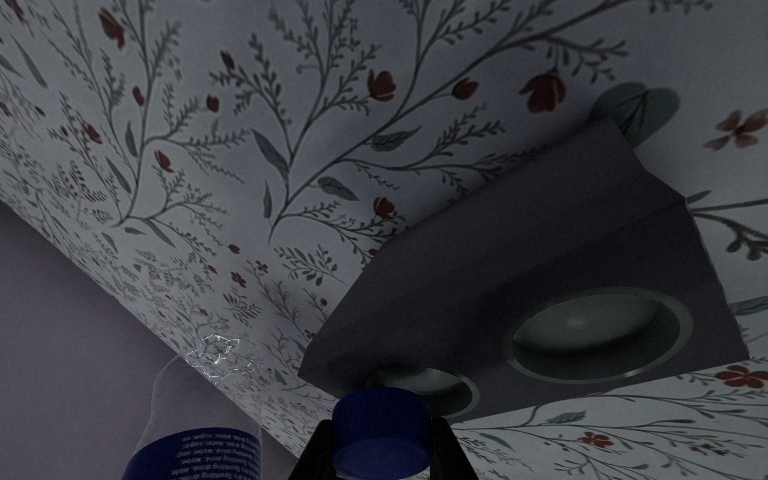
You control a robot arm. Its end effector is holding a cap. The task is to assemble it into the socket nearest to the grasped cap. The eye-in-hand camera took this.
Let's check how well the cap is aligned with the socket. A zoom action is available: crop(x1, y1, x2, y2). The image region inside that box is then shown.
crop(270, 200, 550, 480)
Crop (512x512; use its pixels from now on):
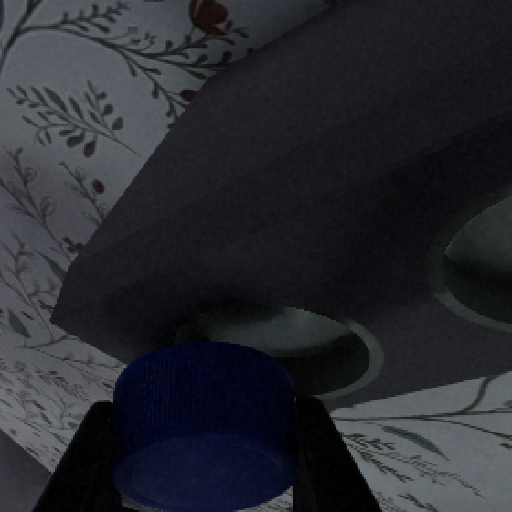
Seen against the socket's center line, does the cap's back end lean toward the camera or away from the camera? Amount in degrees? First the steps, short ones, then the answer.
If it were straight, the cap would be seen about 69° from end-on
It's seen about 63° from end-on
Its back end leans 69 - 63 = 6° toward the camera, so its leading end points away from the camera
So: toward, 6°
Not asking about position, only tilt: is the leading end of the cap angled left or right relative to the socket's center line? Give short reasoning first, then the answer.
Leading end at (203,392)
10 mm back along its center line: (204,460)
If it were straight, that would be at (195,462)
The difference has a component of 9.1 px right
At about 6.49 px/mm, that's 9.1 / 6.49 = 1.4 mm
Its back end leans asin(1.4 / 10) = 8° that way, so its leading end points left
So: left
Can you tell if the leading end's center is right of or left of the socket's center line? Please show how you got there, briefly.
Leading end at (203,392), socket at (269,355)
Gap along the axis ≈ 7.1 mm
Pushed straight in, it lands at (208,349)
Its miss has a component of 61.7 px left
Scale that way ≈ 5.61 px/mm
Offset = 61.7 / 5.61 = 11.0 mm
So: left
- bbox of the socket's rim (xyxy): [173, 304, 370, 397]
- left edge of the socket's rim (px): (174,344)
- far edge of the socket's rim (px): (263,395)
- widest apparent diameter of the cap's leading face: 178 px
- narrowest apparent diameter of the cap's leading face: 94 px
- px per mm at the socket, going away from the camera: 2.6
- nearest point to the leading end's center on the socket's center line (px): (268,399)
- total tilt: 10°
